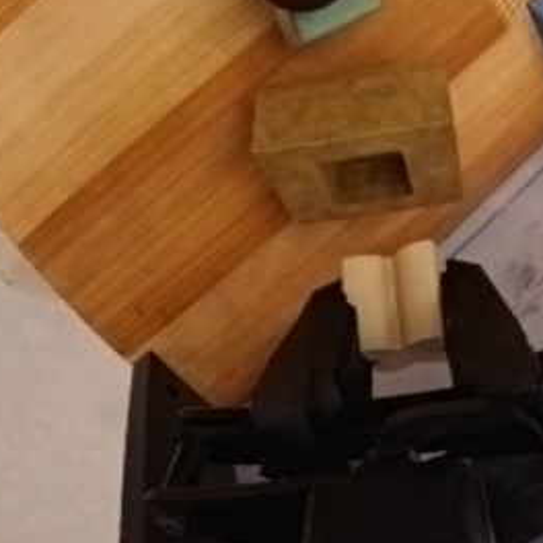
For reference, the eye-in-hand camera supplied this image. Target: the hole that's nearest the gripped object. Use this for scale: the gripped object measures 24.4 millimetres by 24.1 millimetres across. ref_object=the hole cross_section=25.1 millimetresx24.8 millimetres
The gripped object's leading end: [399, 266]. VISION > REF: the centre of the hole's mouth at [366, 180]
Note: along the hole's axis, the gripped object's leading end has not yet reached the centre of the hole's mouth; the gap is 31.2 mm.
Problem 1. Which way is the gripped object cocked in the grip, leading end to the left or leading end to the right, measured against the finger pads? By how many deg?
0°

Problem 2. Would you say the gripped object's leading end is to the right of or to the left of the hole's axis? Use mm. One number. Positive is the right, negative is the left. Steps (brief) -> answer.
Leading end at [399, 266], hole at [366, 180]
Gap along the axis ≈ 31.2 mm
Pushed straight in, it lands at [390, 170]
Its miss has a component of 24.0 px to the right
Scale that way ≈ 3.36 px/mm
Offset = 24.0 / 3.36 = 7.1 mm
Answer: +7.1

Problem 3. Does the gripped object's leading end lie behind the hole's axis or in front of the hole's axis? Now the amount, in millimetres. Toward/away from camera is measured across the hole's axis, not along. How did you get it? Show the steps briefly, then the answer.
Leading end at [399, 266], hole at [366, 180]
Gap along the axis ≈ 31.2 mm
Pushed straight in, it lands at [390, 170]
Its miss has a component of 7.5 px toward the viewer
Scale that way ≈ 1.85 px/mm
Offset = 7.5 / 1.85 = 4.1 mm
Answer: 4.1 mm in front

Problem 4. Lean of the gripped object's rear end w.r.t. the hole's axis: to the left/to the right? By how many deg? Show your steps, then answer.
Leading end at [399, 266]
20 mm back along its center line: [406, 336]
If it were straight, that would be at [405, 336]
The difference has a component of 1.2 px to the right
At about 4.03 px/mm, that's 1.2 / 4.03 = 0.3 mm
Its rear end leans asin(0.3 / 20) = 1° that way, so its leading end points to the left
Answer: 1° right

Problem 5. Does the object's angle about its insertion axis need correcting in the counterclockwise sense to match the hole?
No.

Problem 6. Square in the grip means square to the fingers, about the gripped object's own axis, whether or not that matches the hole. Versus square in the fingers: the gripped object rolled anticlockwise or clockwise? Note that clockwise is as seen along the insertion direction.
Anticlockwise
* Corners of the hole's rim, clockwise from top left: [315, 163], [401, 150], [413, 194], [336, 206]
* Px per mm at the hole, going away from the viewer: 1.8
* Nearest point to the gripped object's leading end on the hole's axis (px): [372, 274]
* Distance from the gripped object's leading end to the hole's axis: 8.2 mm
